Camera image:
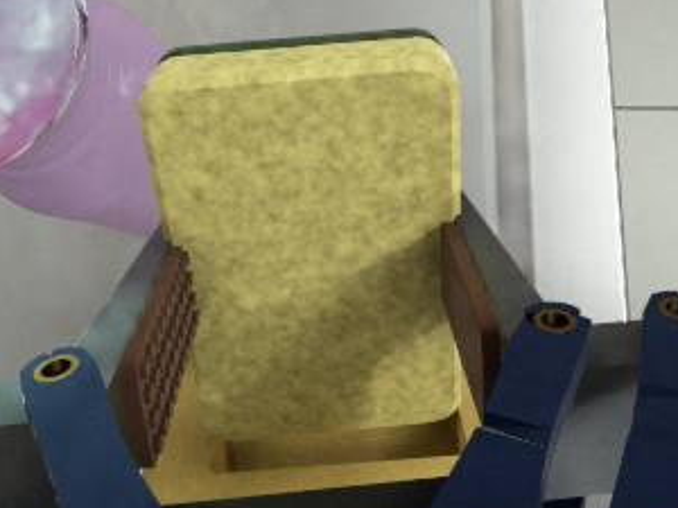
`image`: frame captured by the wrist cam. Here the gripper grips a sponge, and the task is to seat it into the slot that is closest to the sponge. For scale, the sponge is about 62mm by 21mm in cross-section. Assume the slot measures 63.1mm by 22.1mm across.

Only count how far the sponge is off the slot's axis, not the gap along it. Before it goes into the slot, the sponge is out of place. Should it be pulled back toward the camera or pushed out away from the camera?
Pulled back

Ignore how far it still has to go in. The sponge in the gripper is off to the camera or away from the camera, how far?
Away from the camera, 2.2 mm.

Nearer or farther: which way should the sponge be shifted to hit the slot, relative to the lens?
Nearer

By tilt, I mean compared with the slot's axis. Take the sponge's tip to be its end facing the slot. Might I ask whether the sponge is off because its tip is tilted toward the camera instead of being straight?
No

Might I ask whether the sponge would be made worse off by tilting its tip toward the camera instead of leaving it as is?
No

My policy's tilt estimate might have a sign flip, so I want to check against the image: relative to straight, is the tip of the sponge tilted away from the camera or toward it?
The tip is tilted away from the camera.
